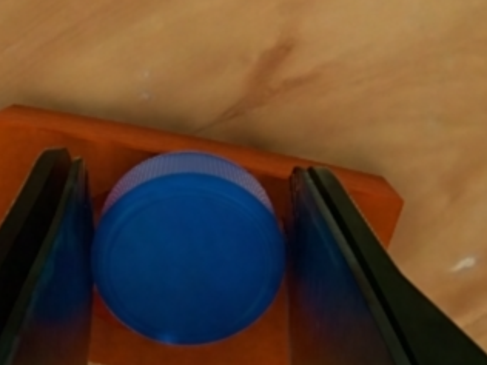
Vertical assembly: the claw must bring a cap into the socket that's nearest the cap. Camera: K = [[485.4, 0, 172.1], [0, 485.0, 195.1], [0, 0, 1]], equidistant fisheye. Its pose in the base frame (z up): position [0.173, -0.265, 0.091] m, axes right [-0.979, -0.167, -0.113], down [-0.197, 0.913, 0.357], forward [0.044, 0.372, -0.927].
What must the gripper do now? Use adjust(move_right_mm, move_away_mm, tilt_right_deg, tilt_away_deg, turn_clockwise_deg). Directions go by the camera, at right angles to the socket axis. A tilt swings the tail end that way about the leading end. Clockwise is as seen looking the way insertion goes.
adjust(-6.8, 16.6, -5, 2, 0)

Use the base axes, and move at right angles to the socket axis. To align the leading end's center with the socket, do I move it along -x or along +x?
+x

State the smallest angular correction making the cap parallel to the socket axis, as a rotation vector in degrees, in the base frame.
[-1, 5, 0]

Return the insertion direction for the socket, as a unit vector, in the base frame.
[0.00, 0.00, -1.00]

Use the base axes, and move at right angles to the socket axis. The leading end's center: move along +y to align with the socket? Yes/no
Yes

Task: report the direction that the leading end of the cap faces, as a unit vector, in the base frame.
[0.09, 0.02, -1.00]

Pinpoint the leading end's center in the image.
(187, 237)

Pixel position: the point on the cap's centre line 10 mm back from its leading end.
(188, 265)

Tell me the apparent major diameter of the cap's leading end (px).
176

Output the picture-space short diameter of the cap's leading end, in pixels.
159

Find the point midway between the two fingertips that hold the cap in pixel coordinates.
(187, 250)

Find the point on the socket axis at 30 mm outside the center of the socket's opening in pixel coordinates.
(111, 355)

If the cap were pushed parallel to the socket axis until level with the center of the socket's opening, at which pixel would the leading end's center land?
(194, 205)
